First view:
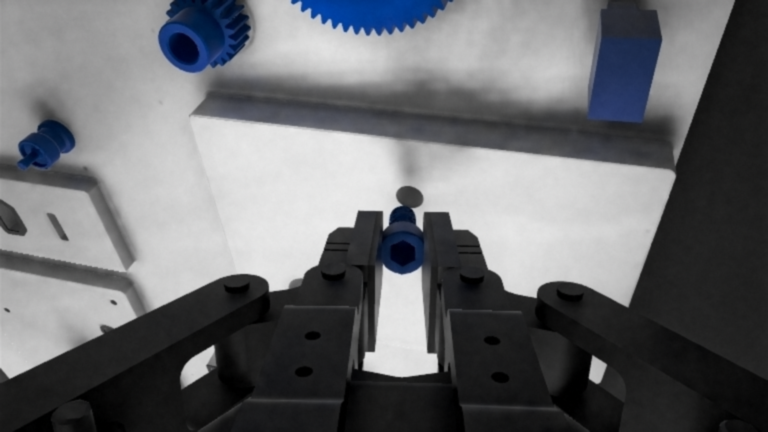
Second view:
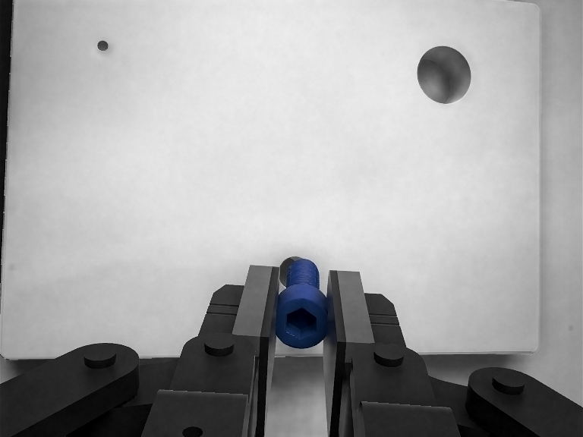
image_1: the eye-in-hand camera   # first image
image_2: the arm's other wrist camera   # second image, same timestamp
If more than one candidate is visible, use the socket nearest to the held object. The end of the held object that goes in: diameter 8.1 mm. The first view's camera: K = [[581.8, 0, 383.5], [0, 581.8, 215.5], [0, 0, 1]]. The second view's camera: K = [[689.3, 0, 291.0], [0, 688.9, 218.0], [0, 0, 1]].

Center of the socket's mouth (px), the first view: [409, 197]
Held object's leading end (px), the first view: [402, 217]
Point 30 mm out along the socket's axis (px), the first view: [385, 262]
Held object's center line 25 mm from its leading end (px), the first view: [402, 248]
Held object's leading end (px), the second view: [303, 273]
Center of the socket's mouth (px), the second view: [294, 273]
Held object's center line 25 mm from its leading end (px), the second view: [301, 317]
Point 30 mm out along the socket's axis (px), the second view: [324, 277]
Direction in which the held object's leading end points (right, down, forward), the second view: [0.03, -0.32, 0.95]
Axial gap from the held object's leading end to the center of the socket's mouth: 10 mm
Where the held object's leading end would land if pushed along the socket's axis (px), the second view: [294, 272]
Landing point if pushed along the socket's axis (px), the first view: [409, 198]

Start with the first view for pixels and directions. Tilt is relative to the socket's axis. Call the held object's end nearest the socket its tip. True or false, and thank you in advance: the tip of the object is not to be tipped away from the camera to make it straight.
True

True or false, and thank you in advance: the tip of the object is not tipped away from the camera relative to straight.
False

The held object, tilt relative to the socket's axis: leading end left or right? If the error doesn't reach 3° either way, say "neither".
Left

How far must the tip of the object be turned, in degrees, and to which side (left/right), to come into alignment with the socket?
7 degrees, right

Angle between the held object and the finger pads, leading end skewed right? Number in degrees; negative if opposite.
0
